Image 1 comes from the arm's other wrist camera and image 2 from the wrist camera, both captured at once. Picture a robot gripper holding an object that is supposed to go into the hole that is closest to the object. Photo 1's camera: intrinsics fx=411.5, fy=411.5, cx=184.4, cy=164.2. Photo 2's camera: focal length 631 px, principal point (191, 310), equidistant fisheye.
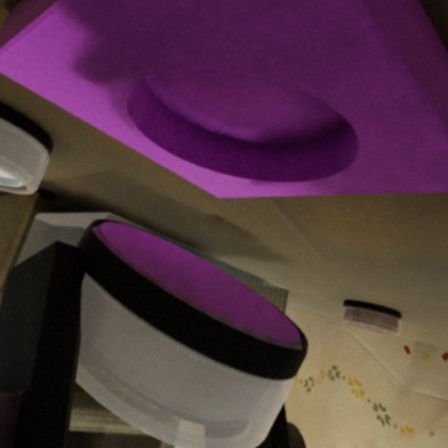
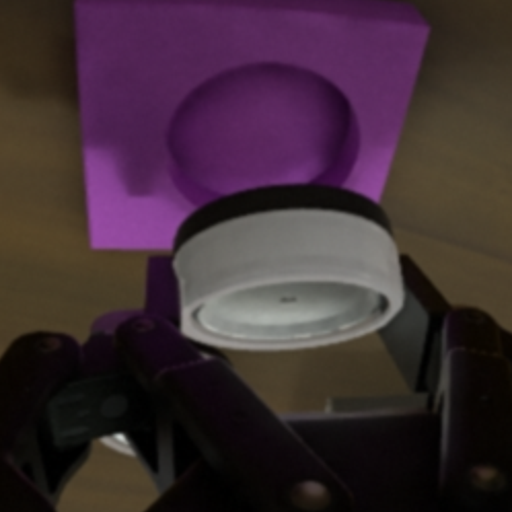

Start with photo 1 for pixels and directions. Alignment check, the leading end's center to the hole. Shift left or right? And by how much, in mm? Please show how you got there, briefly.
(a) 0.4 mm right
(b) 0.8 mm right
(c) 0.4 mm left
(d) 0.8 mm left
Leading end at (198, 274), hole at (236, 137)
Gap along the axis ≈ 36.9 mm
Pushed straight in, it lands at (232, 140)
Its miss has a component of 3.0 px left
Scale that way ≈ 3.71 px/mm
Offset = 3.0 / 3.71 = 0.8 mm
Answer: b
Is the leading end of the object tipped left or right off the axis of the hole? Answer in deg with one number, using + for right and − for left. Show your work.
Leading end at (198, 274)
20 mm back along its center line: (159, 348)
If it were straight, that would be at (176, 362)
The difference has a component of 20.4 px left
At about 4.28 px/mm, that's 20.4 / 4.28 = 4.8 mm
Its tail end leans asin(4.8 / 20) = 14° that way, so its leading end points right
Answer: 14
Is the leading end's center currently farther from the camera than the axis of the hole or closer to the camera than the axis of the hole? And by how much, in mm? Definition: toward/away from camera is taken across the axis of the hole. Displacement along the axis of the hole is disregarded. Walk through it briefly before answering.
Photo 1: leading end at (198, 274), hole at (236, 137)
Photo 2: leading end at (282, 237), hole at (263, 150)
Let g be the gap along the axis, d the offset away from photo 1's camera, and s the offset to the right in photo 1
s ≈ -0.8 mm
In photo 1 it looks 34.5 mm out along the axis: 0.91 g + 0.42 d = 34.5
In photo 2 it looks 0.5 mm across the axis (right is positive): 0.48 d + 0.88 s = 0.5
Solving: g = 36.8 mm, d = 2.5 mm
Answer: Farther, 2.5 mm
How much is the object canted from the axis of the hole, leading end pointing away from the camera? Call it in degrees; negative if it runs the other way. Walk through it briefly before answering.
If it were straight, the object would be seen about 84° from end-on
It's seen about 100° from end-on
Its tail end leans 100 - 84 = 16° farther from the camera, so its leading end points closer to the camera
Answer: -16
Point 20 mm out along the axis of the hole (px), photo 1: (218, 207)
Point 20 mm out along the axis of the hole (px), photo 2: (271, 190)
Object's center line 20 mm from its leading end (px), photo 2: (288, 308)
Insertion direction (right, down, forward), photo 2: [-0.03, -0.76, 0.65]
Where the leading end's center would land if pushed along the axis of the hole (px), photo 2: (266, 156)
